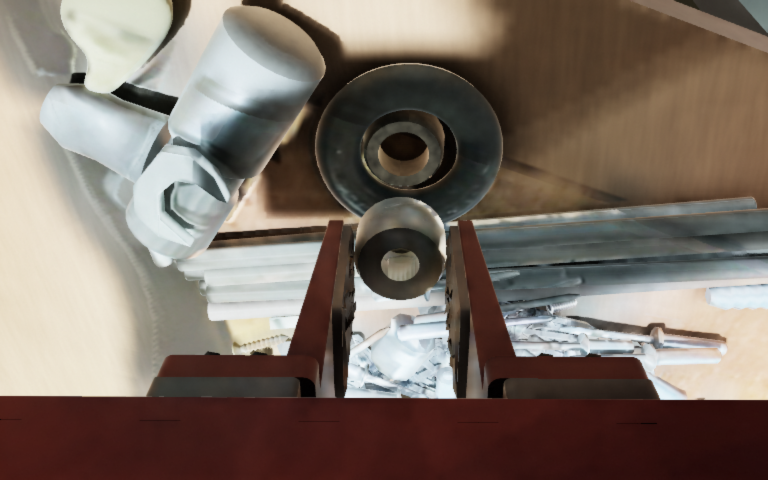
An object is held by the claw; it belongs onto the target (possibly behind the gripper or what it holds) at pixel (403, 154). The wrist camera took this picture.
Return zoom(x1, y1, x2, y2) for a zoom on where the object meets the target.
zoom(290, 80, 530, 320)
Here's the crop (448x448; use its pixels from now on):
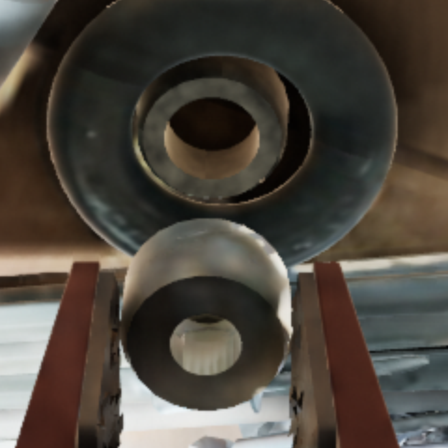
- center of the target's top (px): [211, 139]
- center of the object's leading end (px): [207, 292]
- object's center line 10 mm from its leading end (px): [206, 329]
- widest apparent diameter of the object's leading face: 165 px
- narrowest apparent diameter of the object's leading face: 144 px
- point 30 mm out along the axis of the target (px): [208, 256]
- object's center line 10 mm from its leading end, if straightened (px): [205, 337]
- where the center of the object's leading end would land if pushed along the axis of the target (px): [209, 191]
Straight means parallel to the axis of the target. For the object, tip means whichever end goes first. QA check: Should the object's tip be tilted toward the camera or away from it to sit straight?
The tip should be tilted 7.4° toward the camera.
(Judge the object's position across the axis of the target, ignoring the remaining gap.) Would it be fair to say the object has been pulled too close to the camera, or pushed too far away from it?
pushed
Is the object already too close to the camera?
No
